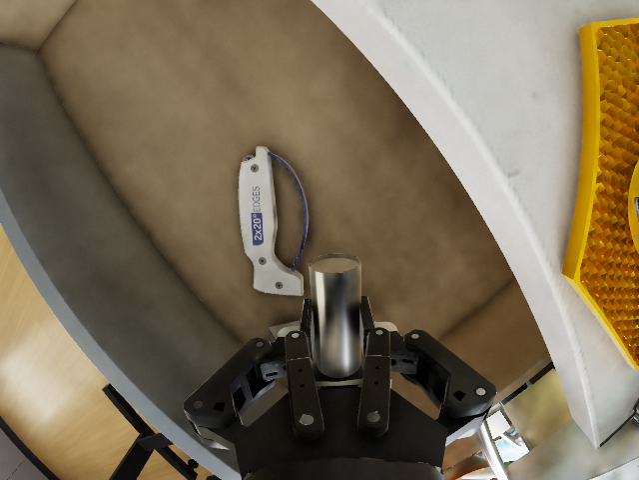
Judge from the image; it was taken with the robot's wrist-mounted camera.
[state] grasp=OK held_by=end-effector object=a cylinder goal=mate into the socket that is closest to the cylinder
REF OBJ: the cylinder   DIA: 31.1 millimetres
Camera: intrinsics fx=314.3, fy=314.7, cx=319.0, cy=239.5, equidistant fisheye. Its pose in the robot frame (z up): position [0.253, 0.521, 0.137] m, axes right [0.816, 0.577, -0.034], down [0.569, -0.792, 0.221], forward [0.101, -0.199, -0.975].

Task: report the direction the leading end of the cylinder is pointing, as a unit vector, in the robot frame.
[0.62, -0.78, -0.09]

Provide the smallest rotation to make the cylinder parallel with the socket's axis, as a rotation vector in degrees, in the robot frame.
[-4, -3, 0]

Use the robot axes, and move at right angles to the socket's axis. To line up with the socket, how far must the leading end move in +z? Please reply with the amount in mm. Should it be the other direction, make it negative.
1.8

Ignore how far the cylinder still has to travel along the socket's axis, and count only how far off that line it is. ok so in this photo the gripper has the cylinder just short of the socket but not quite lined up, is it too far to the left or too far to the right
too far to the right

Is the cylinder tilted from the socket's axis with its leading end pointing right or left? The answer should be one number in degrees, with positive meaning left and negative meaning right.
0

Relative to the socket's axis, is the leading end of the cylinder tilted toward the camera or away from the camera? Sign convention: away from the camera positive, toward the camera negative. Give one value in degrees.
5

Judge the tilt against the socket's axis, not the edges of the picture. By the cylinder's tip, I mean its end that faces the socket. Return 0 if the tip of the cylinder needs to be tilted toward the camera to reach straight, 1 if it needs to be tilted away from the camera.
0

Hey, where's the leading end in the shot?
(338, 363)

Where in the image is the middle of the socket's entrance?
(335, 371)

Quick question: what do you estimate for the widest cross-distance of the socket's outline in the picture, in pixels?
48 px

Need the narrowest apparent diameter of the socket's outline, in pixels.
28 px

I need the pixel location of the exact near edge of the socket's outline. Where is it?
(336, 386)

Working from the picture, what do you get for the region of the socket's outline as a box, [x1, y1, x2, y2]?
[311, 358, 359, 386]

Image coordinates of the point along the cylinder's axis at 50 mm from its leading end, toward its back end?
(336, 302)

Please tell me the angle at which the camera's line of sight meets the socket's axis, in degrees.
53°

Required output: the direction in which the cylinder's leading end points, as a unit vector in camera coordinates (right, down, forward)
[0.06, 0.95, 0.31]

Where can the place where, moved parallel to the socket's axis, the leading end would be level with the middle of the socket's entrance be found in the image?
(339, 370)
